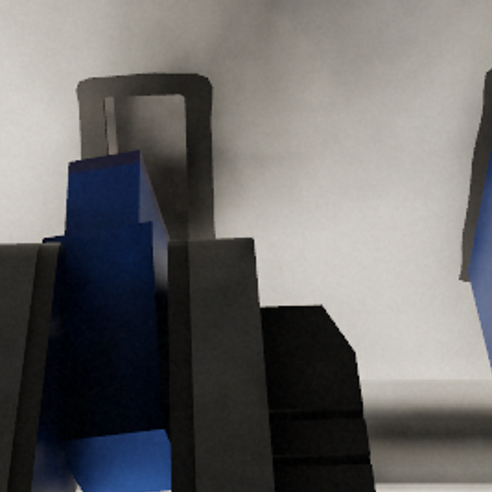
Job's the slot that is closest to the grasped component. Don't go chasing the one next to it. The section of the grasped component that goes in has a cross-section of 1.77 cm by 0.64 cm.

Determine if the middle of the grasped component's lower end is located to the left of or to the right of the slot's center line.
Left

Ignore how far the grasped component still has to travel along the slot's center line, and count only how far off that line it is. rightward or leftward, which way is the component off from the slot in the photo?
leftward

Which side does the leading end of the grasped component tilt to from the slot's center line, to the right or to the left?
Left

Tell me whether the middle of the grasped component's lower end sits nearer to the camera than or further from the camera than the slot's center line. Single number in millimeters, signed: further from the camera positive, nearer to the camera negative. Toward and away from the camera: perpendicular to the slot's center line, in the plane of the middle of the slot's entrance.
0.4

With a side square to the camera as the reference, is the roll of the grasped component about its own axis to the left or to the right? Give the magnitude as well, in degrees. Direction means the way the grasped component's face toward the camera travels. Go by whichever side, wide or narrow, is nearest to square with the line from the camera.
Left, 15°

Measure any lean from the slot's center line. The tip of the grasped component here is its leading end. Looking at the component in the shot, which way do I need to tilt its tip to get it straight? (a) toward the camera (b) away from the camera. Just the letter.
b

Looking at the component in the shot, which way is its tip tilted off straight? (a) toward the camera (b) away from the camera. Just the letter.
a

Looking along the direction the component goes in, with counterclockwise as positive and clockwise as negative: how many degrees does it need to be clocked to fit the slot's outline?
-10°

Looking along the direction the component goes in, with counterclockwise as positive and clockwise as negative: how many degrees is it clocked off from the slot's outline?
10°

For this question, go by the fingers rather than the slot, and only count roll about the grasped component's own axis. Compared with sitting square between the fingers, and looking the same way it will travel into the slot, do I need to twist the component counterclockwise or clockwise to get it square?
clockwise

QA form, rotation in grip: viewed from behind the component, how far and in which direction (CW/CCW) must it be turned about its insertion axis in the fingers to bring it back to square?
11° CW
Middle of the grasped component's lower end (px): x=128, y=222
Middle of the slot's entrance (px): x=148, y=187
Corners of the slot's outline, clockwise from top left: x=104, y=96, x=184, y=93, x=189, y=269, x=116, y=270
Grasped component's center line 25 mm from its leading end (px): x=123, y=456
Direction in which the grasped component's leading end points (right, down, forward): [0.04, -0.82, 0.57]
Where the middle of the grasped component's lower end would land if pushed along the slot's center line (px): x=131, y=188
